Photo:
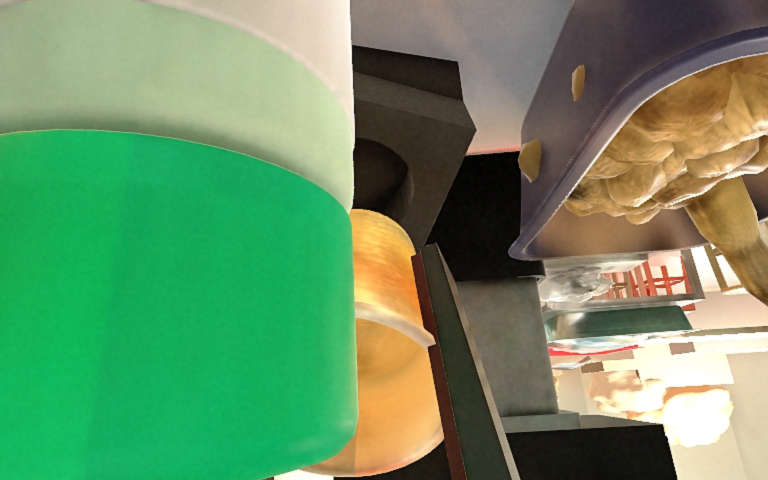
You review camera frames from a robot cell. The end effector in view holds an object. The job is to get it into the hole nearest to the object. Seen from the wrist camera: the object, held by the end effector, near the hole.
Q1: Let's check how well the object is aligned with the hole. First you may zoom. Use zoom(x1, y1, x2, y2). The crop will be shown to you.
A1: zoom(180, 0, 500, 320)
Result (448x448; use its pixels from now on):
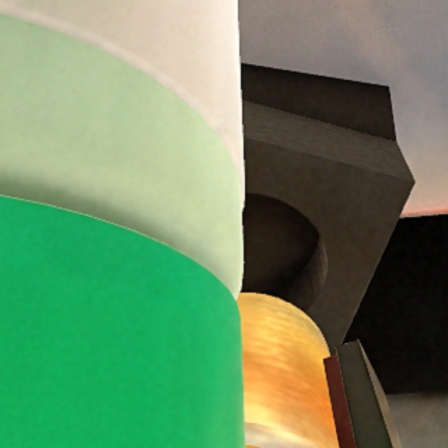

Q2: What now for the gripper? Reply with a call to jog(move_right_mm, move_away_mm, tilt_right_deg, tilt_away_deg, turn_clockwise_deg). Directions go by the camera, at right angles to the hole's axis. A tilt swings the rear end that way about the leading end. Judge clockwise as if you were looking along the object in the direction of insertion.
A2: jog(-1.8, -4.8, 4, 12, 0)
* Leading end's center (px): [249, 363]
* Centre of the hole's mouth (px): [243, 269]
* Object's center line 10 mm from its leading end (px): [246, 382]
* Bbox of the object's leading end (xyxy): [169, 290, 329, 428]
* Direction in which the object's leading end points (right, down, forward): [0.01, -0.47, 0.88]
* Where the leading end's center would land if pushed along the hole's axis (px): [248, 281]
